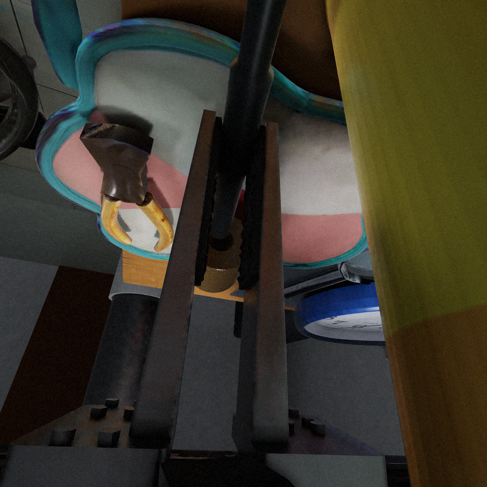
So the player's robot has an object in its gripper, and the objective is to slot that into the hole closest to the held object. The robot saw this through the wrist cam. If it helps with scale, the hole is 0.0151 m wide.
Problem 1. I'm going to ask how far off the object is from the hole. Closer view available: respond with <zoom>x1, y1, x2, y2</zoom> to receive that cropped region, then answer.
<zoom>170, 160, 270, 260</zoom>
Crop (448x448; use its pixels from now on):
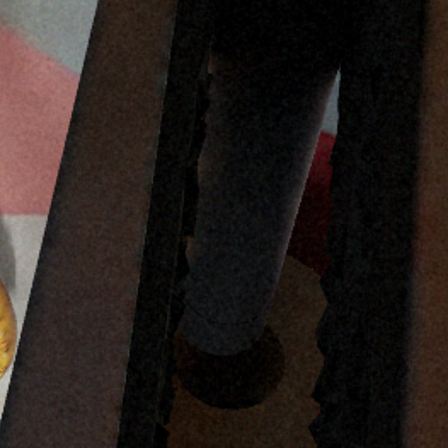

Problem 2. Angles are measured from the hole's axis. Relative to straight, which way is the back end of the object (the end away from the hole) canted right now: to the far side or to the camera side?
Camera side

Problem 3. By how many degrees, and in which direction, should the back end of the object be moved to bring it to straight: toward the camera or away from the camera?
5.3°, away from the camera

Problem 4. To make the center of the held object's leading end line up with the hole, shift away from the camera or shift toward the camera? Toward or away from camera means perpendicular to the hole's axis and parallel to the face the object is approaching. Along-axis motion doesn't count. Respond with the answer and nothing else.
Toward

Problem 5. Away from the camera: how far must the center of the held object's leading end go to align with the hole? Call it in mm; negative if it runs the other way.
-1

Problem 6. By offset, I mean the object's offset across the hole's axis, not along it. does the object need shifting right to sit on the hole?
yes

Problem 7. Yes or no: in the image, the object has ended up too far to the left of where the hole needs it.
Yes

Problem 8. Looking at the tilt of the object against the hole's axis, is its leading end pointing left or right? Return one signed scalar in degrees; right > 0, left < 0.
+1.0
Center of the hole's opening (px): (229,358)
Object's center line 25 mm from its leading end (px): (240,220)
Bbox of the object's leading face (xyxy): [176, 275, 265, 357]
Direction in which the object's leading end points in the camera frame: [-0.17, 0.38, 0.91]
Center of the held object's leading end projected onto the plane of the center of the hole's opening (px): (214,344)
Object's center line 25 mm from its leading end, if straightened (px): (249,204)
